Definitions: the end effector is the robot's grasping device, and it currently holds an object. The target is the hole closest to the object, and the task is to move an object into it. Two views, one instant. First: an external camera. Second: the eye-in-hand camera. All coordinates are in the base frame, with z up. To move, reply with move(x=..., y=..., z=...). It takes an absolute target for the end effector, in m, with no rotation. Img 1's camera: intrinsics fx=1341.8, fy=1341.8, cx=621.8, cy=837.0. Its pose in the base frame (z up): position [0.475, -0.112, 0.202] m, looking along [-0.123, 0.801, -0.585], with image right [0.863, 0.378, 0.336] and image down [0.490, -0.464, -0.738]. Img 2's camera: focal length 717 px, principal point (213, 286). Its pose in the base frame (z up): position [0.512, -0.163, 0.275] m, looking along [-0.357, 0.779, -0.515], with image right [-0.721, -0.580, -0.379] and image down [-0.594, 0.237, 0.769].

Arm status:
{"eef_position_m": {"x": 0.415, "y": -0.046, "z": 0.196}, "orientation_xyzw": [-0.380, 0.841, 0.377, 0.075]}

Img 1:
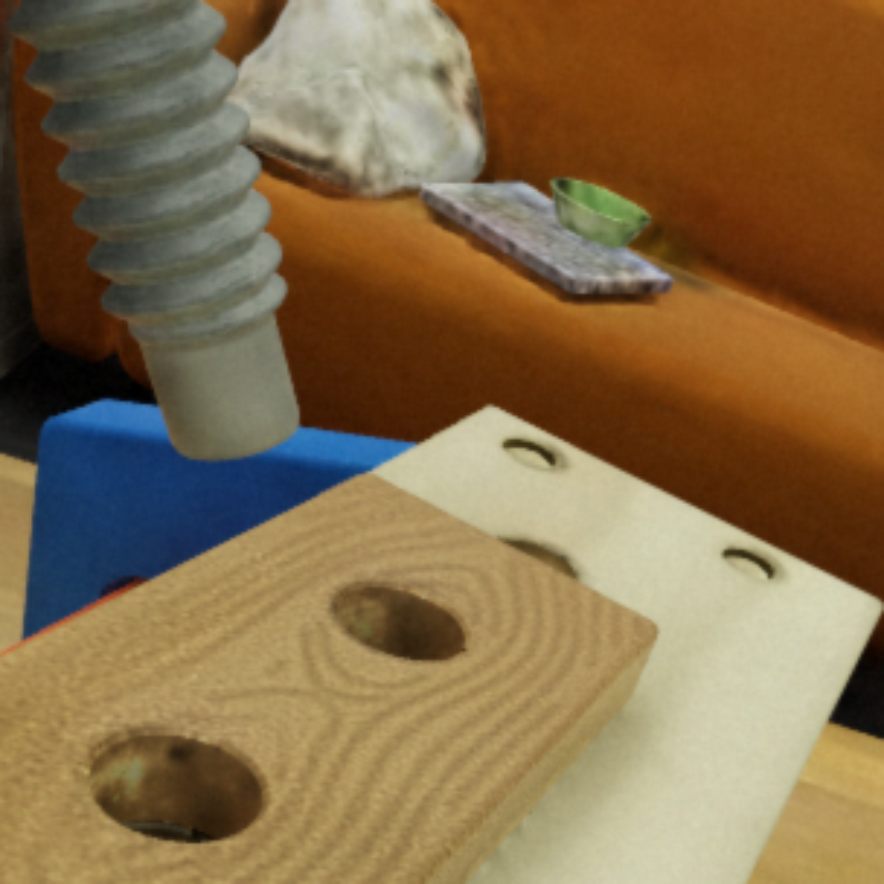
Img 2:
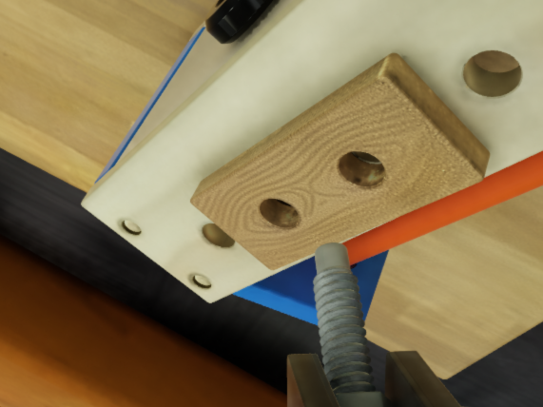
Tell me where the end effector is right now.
{"x": 0.415, "y": -0.046, "z": 0.196}
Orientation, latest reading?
[-0.380, 0.841, 0.377, 0.075]
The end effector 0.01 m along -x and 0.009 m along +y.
move(x=0.405, y=-0.037, z=0.196)
